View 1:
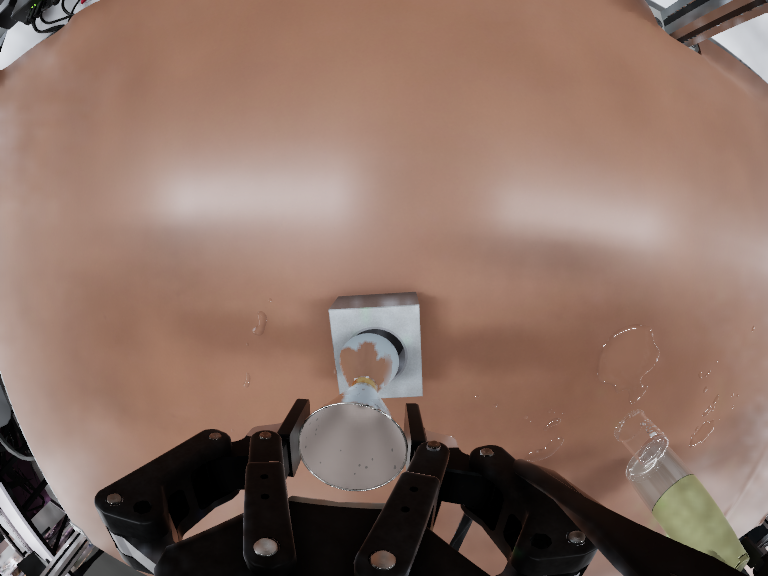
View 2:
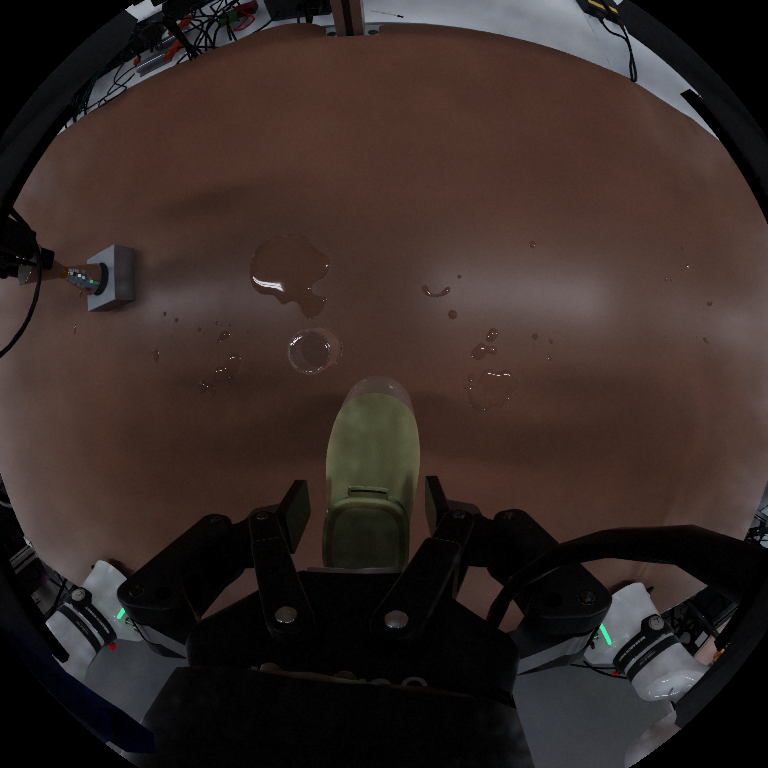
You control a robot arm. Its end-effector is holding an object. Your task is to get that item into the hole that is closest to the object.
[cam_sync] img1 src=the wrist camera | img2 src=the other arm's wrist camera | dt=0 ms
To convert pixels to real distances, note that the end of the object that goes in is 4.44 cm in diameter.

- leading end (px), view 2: [92, 279]
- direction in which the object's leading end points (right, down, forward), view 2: [0.00, -0.08, 1.00]
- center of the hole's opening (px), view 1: [375, 356]
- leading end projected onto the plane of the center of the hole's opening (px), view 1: [370, 356]
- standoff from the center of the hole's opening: 10.0 mm
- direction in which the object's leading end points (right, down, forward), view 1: [0.02, -0.12, 0.99]
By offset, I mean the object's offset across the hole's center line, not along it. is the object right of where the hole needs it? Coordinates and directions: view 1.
no
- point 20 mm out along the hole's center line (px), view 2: [88, 278]
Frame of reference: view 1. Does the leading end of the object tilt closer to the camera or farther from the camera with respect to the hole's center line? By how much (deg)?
farther, 5.5 deg
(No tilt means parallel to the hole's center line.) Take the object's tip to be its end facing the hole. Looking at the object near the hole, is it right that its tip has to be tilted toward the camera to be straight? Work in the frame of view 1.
Yes
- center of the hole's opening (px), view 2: [99, 279]
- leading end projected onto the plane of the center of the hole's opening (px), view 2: [97, 279]
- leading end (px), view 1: [369, 361]
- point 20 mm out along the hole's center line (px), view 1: [373, 367]
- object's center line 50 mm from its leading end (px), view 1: [363, 389]
